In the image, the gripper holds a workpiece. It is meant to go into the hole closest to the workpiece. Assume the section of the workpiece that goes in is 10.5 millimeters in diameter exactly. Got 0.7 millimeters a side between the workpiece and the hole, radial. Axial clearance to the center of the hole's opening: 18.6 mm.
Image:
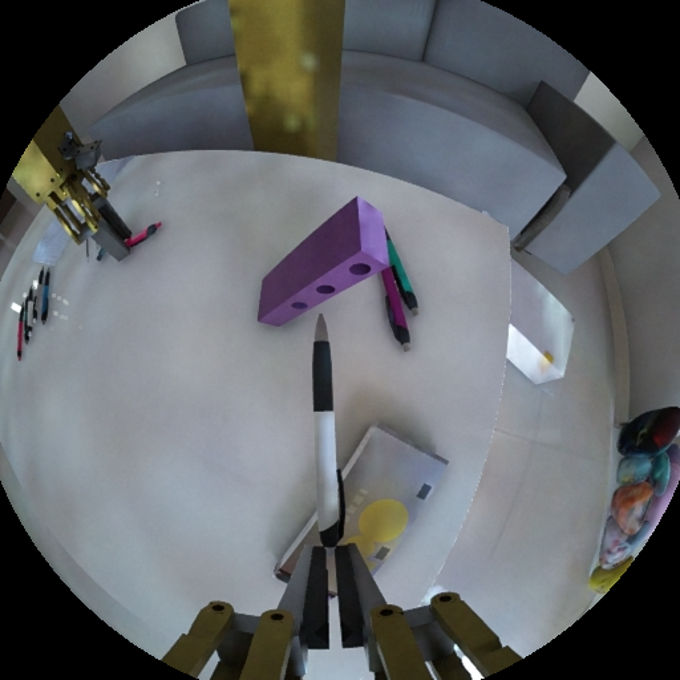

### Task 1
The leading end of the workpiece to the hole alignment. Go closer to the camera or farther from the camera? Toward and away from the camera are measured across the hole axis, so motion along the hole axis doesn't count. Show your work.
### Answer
Leading end at [320, 313], hole at [325, 289]
Gap along the axis ≈ 18.6 mm
Pushed straight in, it lands at [321, 285]
Its miss has a component of 3.9 px closer to the camera
Scale that way ≈ 0.78 px/mm
Offset = 3.9 / 0.78 = 5.0 mm
Final answer: Farther
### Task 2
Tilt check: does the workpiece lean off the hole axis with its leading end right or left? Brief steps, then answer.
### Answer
Leading end at [320, 313]
50 mm back along its center line: [323, 402]
If it were straight, that would be at [319, 402]
The difference has a component of 3.2 px right
At about 1.91 px/mm, that's 3.2 / 1.91 = 1.7 mm
Its rear end leans asin(1.7 / 50) = 2° that way, so its leading end points left
Final answer: Left
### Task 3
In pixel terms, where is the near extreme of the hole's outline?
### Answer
[325, 284]
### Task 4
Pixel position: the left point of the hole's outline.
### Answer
[315, 289]
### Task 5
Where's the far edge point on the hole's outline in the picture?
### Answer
[325, 294]
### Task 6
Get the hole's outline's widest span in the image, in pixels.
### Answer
19 px
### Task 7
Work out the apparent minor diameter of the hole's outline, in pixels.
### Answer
9 px
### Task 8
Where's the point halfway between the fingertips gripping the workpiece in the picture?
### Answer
[331, 561]
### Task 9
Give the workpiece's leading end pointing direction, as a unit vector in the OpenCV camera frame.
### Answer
[-0.04, -0.95, 0.30]
